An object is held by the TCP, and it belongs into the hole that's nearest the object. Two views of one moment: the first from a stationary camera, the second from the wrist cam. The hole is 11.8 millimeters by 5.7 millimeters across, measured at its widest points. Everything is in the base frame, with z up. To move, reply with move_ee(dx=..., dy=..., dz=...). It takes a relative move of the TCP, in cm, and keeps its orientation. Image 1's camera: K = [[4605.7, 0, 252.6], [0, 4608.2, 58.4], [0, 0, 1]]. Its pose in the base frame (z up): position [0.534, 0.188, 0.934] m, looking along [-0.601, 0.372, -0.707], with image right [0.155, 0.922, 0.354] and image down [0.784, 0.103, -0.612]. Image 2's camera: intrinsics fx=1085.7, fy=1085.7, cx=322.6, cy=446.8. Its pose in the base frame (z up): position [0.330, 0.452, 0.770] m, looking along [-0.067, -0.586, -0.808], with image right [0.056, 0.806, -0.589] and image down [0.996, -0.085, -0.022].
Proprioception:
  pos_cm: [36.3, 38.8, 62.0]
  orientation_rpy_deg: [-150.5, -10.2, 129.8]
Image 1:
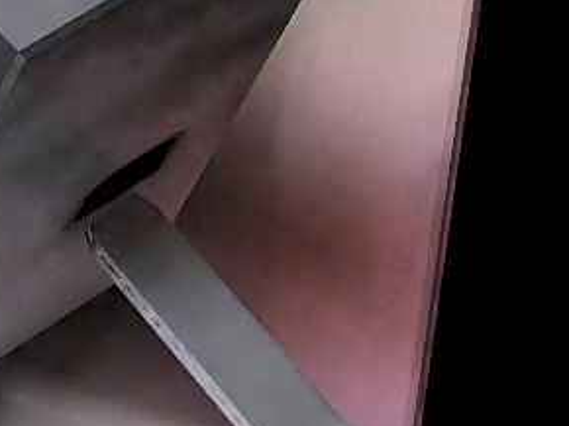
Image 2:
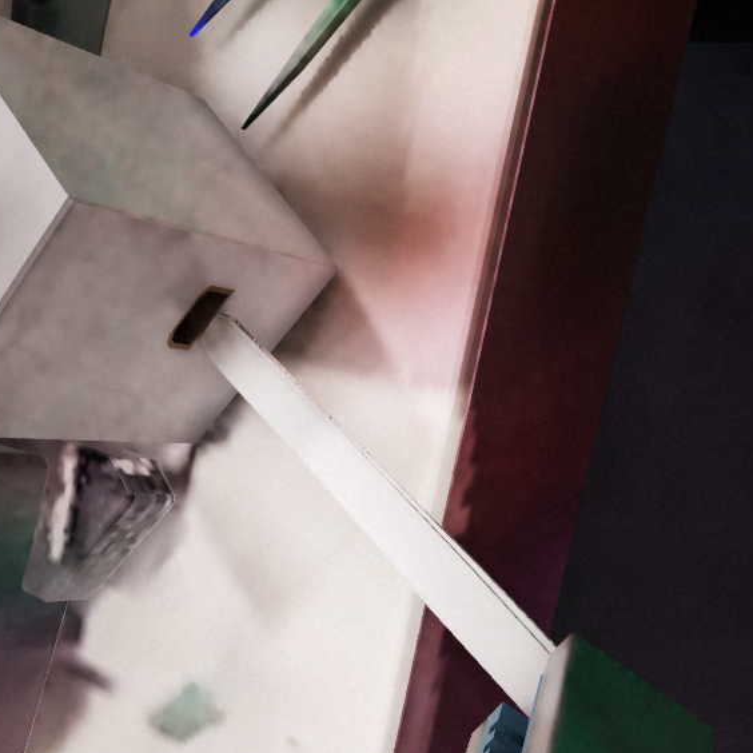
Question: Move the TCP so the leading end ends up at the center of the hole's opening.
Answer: move_ee(dx=-0.1, dy=0.0, dz=0.4)
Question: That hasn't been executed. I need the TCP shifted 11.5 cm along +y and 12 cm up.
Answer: move_ee(dx=0.0, dy=11.5, dz=12.0)
